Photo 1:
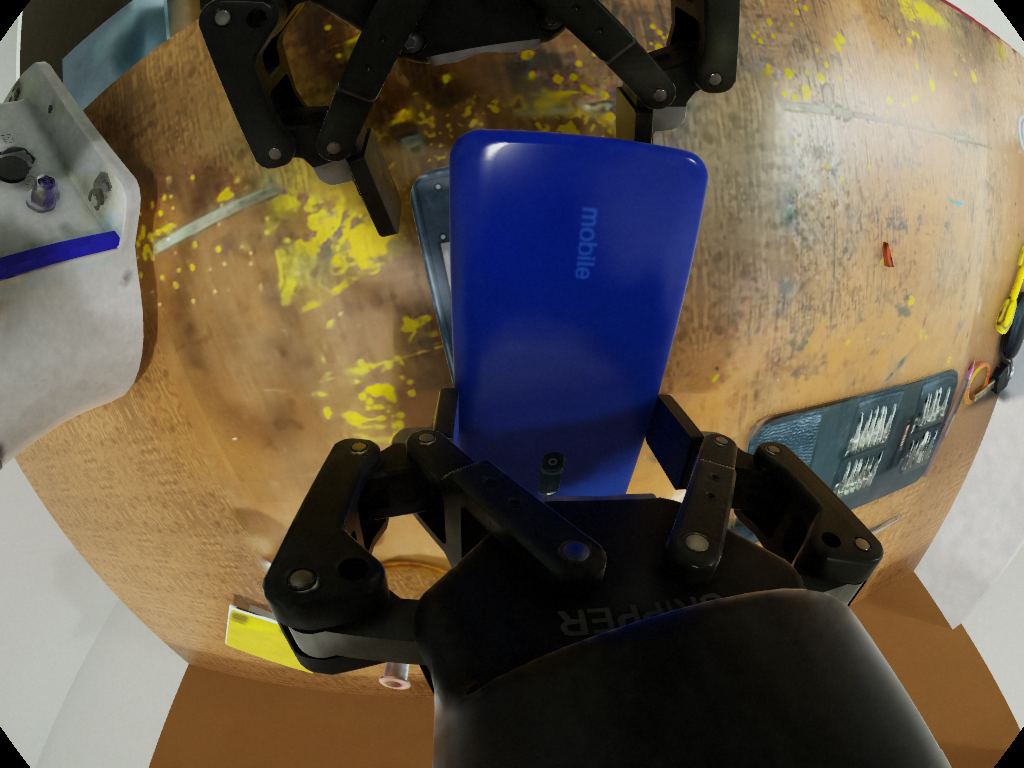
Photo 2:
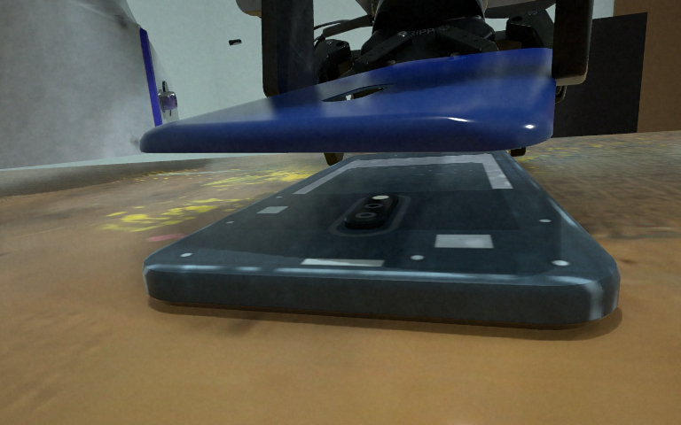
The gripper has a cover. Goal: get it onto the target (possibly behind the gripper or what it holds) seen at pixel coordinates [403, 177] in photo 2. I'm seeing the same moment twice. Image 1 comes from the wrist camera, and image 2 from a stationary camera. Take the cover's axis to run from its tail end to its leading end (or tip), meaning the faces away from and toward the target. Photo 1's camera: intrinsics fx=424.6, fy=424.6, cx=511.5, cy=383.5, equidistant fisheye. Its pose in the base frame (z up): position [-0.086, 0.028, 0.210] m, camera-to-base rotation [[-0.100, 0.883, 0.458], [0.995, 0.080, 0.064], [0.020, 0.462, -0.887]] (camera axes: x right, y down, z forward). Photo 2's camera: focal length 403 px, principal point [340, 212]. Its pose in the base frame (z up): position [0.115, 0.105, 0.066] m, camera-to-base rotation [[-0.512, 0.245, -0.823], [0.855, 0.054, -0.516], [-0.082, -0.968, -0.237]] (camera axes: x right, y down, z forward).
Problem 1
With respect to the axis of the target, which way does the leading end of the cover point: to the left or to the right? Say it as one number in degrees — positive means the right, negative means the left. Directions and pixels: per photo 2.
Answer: 1
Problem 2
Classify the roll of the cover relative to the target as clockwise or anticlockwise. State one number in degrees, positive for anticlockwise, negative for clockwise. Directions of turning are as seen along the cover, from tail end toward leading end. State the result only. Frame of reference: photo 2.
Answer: -11
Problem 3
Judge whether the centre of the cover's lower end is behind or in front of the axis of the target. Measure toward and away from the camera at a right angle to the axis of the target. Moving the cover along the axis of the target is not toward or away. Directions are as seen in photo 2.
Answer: Behind
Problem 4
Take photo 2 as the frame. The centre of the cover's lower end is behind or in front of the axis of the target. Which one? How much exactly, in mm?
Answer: Behind, 3.7 mm
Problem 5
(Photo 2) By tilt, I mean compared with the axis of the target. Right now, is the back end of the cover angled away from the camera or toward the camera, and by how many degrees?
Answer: Toward the camera, 8 degrees
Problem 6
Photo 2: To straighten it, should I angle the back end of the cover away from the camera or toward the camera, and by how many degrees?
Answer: Away from the camera, 8 degrees
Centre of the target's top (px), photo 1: [539, 357]
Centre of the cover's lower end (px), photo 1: [562, 376]
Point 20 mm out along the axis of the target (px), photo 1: [543, 378]
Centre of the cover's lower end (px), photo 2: [421, 86]
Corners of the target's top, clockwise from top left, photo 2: [109, 268], [351, 154], [503, 146], [653, 287]
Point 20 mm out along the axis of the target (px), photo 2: [400, 117]
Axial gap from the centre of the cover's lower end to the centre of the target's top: 29.5 mm
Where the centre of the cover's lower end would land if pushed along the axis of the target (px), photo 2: [424, 174]
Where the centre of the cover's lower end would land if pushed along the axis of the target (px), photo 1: [553, 345]
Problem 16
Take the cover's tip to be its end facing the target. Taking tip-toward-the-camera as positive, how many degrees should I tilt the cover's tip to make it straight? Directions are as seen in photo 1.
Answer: -8 degrees
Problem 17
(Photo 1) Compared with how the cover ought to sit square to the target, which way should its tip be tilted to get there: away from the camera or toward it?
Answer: Away from the camera
